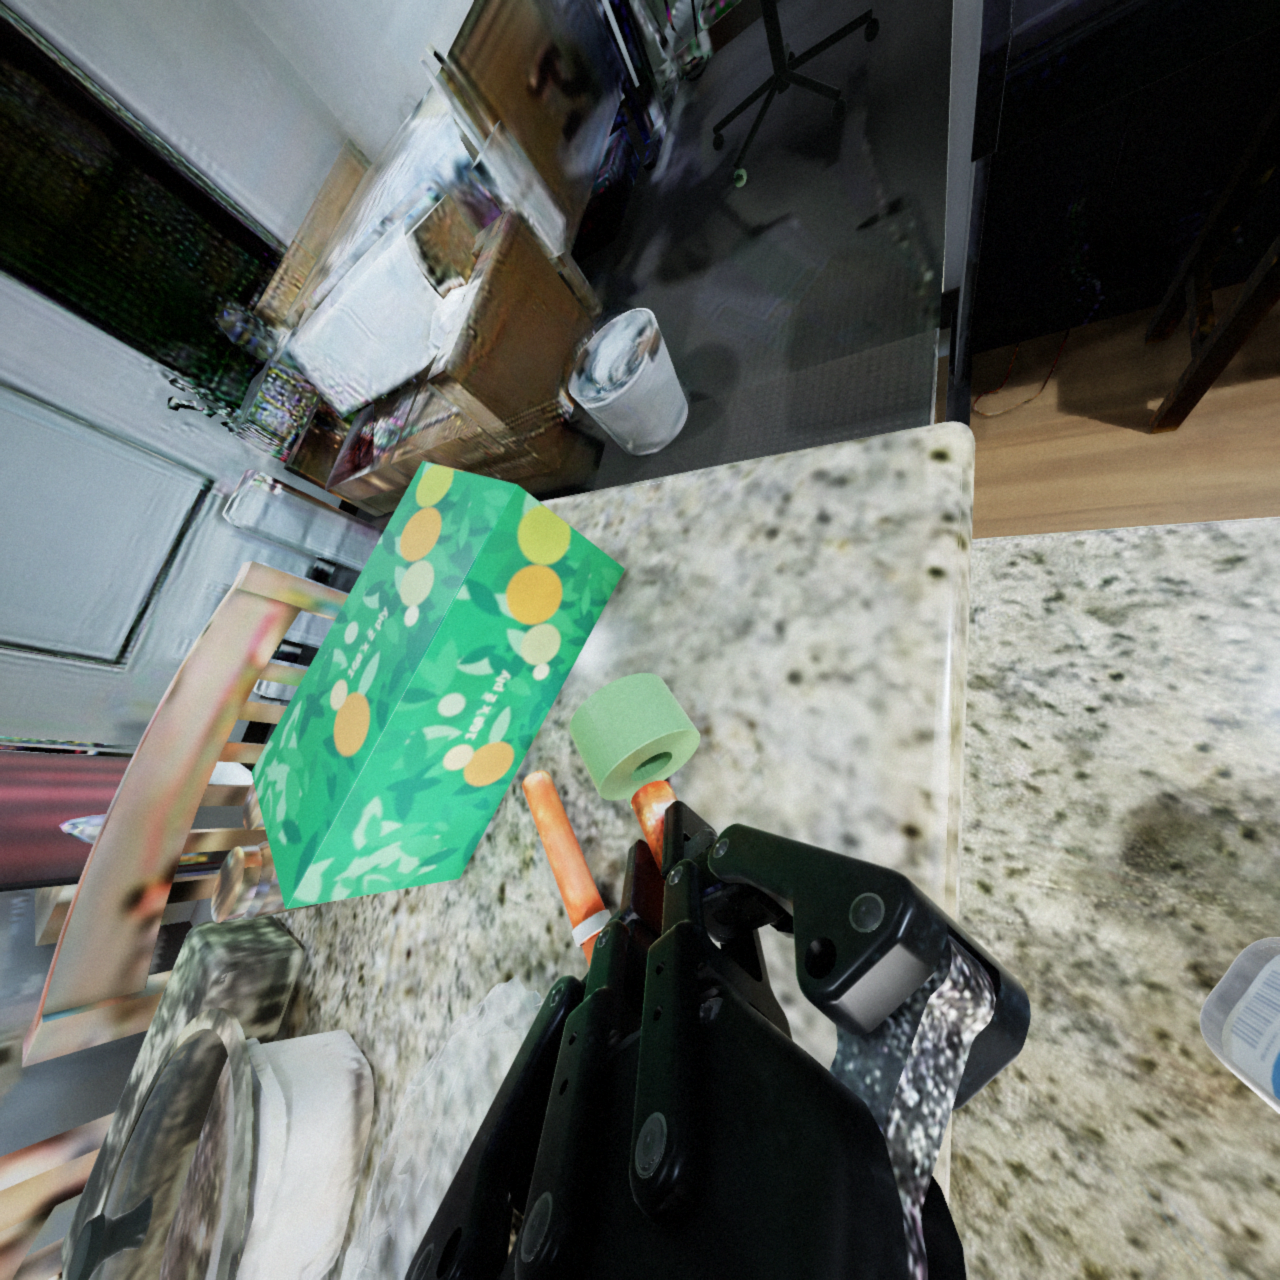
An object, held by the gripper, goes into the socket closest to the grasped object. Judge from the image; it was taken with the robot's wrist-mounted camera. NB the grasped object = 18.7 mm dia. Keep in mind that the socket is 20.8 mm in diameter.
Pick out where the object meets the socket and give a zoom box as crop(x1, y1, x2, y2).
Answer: crop(580, 720, 700, 840)
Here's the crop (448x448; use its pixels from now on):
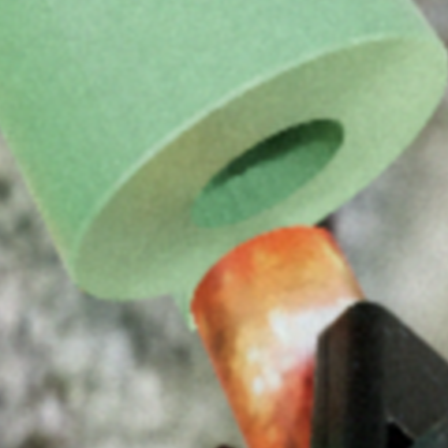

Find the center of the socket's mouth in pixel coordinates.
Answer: (268, 174)

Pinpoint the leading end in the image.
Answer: (266, 281)

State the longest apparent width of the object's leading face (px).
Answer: 165 px

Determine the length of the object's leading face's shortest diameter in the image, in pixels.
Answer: 87 px

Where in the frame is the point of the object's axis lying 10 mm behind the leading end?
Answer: (301, 356)

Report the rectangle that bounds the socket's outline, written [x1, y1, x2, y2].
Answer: [189, 118, 345, 227]

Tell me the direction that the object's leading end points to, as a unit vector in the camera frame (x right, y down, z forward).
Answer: [-0.37, -0.55, 0.75]

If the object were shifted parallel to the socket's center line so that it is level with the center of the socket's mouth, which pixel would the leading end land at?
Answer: (227, 210)

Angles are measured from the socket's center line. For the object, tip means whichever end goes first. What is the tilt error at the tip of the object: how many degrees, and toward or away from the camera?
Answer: 14° away from the camera

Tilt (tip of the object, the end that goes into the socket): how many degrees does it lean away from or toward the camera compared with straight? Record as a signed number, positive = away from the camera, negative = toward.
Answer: 14°

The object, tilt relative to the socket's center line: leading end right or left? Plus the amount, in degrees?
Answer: Right, 3°

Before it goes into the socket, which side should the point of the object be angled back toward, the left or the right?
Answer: It should be angled back toward the left.

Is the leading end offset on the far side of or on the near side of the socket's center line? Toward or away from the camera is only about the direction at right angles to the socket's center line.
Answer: Far side

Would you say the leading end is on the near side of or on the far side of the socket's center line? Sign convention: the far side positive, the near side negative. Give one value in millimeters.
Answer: 3.1

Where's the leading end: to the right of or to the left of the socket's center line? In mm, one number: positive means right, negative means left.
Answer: -6.3

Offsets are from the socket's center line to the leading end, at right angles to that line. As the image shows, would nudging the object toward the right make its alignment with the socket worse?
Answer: No

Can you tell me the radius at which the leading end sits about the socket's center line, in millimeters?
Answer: 7.0 mm
